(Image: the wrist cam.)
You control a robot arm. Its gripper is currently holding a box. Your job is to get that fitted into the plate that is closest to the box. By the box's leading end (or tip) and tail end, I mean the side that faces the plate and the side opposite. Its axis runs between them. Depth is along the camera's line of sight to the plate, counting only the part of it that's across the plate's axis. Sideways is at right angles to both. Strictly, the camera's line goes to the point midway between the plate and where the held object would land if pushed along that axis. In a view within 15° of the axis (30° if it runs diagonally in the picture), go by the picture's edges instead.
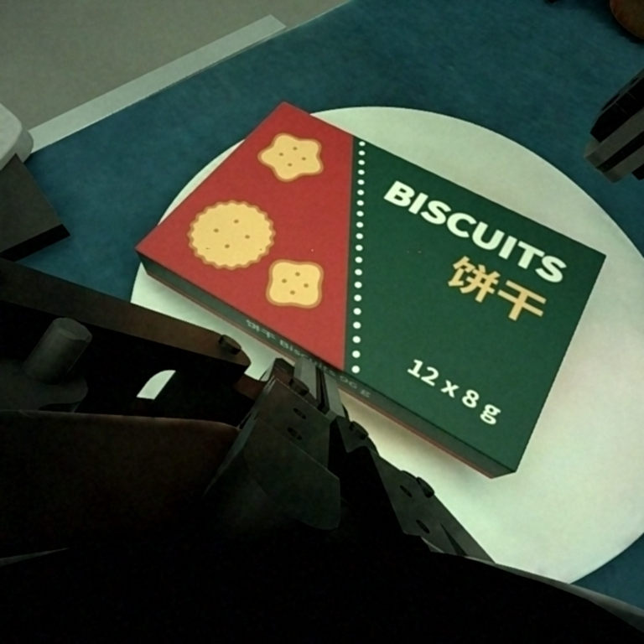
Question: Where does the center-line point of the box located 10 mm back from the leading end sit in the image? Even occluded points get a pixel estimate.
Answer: (379, 262)
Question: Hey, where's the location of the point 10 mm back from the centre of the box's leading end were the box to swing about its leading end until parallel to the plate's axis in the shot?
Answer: (379, 262)
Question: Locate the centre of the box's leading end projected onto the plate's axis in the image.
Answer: (422, 301)
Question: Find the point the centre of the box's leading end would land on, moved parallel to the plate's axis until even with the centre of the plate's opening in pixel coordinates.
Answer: (373, 280)
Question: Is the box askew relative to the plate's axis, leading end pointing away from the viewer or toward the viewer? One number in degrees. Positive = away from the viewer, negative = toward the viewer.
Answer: -1
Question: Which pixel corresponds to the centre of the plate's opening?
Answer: (420, 304)
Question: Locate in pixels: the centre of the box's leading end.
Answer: (374, 276)
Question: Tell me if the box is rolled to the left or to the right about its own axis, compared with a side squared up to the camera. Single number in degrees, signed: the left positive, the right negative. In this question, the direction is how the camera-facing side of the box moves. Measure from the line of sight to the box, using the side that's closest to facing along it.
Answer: +10
